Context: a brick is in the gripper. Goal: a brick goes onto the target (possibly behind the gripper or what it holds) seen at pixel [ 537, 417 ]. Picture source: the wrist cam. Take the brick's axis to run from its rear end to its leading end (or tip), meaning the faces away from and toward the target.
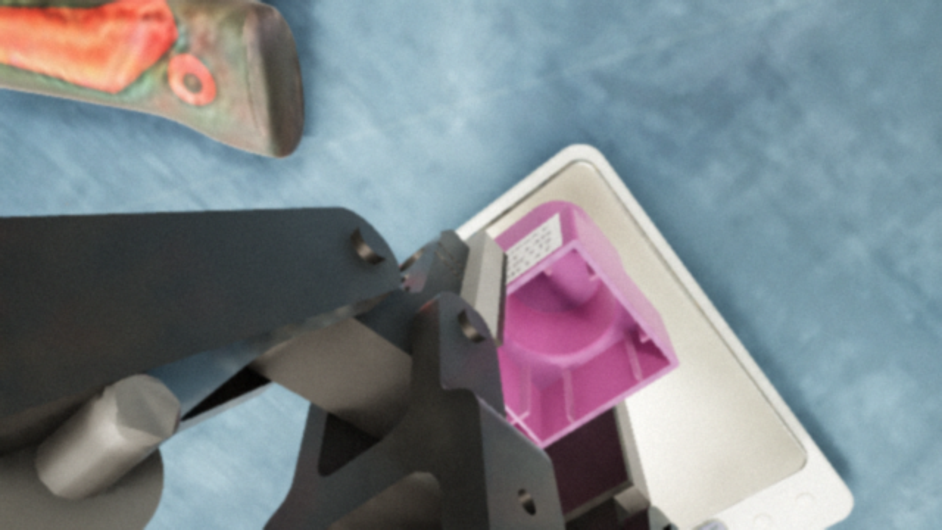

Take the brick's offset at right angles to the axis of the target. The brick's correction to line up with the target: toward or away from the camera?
Away
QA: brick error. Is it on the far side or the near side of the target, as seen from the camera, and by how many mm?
Near side, 31.6 mm
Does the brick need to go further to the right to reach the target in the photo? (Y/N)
Y
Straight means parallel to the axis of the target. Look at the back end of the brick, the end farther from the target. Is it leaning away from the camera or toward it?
Away
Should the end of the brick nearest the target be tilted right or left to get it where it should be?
right
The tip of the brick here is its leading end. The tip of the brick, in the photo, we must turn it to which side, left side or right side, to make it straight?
right
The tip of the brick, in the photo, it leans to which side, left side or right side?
left
